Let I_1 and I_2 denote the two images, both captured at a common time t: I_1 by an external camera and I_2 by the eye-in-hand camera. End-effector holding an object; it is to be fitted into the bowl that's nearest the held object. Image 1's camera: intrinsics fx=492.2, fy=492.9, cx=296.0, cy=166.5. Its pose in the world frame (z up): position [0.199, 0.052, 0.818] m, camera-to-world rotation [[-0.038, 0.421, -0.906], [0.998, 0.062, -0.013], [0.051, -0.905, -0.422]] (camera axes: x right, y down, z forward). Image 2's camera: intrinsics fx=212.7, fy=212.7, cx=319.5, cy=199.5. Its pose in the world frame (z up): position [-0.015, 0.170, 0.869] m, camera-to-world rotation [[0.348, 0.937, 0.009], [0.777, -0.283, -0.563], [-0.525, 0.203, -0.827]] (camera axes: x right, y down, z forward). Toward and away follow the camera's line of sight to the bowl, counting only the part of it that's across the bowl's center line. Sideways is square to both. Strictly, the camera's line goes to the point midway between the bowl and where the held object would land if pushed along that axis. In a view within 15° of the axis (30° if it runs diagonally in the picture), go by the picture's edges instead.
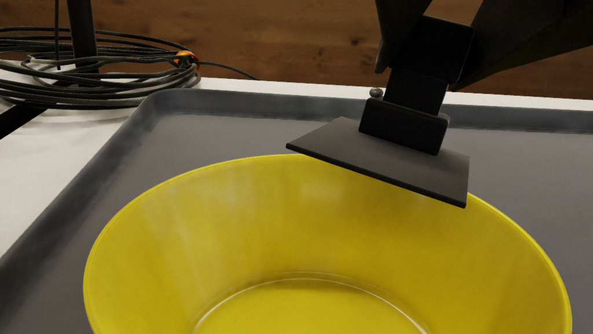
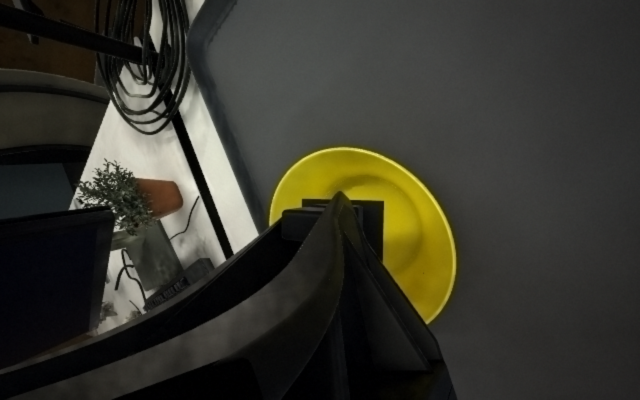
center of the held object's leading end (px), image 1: (388, 155)
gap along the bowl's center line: 35 mm
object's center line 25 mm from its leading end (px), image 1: (408, 92)

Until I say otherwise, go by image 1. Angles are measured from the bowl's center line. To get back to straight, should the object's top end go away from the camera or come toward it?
Toward

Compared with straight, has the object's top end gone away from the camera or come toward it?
Away
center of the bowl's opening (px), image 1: (324, 243)
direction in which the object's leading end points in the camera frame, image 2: [0.41, -0.04, 0.91]
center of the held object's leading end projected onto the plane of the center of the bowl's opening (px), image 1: (377, 233)
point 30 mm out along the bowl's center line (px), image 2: (323, 262)

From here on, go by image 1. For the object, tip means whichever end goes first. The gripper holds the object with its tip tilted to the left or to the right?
The tip is tilted to the left.

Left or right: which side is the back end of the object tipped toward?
Right

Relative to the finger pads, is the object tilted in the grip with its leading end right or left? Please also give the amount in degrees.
0.1° left

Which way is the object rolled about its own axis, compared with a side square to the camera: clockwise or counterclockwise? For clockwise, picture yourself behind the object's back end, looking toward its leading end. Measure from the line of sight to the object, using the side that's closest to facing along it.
clockwise
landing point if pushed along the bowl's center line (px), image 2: (358, 232)
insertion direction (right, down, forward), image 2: [0.52, -0.20, 0.83]
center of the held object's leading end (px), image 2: (339, 249)

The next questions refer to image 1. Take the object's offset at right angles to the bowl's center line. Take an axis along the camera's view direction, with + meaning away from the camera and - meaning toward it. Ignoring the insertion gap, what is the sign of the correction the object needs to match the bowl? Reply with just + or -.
-

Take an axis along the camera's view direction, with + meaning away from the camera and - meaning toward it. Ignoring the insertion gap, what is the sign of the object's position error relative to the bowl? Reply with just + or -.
+
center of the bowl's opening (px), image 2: (340, 247)
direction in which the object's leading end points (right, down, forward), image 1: [-0.23, 0.92, 0.31]
